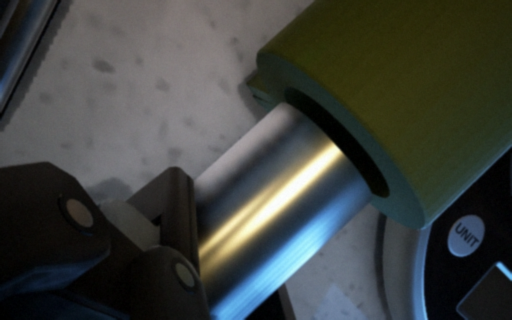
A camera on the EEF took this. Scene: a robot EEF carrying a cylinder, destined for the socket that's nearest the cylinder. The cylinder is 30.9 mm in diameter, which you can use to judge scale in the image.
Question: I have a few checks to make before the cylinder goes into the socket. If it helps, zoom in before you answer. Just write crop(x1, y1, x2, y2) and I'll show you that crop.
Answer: crop(170, 20, 470, 320)
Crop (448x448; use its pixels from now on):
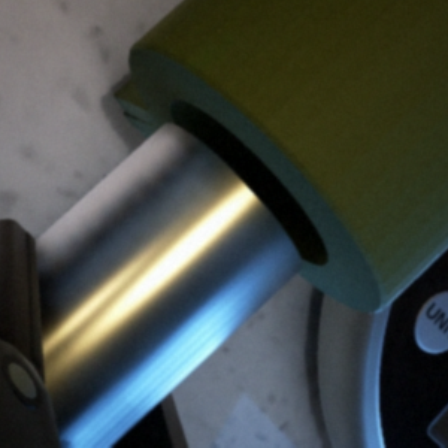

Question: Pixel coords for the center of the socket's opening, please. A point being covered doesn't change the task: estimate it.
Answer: (245, 184)

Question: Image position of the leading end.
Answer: (231, 196)

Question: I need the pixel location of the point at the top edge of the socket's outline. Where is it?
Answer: (170, 104)

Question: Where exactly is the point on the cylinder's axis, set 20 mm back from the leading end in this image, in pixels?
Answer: (137, 283)

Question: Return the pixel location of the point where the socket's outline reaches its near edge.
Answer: (265, 165)

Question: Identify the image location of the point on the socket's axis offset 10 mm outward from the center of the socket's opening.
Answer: (196, 229)

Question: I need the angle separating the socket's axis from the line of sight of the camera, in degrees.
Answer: 78

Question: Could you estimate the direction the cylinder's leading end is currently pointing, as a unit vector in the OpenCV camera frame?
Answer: [0.74, -0.67, 0.07]

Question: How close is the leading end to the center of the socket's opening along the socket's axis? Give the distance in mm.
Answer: 1.6 mm

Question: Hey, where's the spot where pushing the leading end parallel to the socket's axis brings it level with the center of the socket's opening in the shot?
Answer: (238, 190)

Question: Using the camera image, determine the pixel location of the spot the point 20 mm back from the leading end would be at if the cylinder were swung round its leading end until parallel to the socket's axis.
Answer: (137, 283)

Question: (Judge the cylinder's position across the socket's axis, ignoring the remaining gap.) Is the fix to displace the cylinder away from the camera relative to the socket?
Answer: No

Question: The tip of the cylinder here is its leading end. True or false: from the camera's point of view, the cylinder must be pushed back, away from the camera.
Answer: False
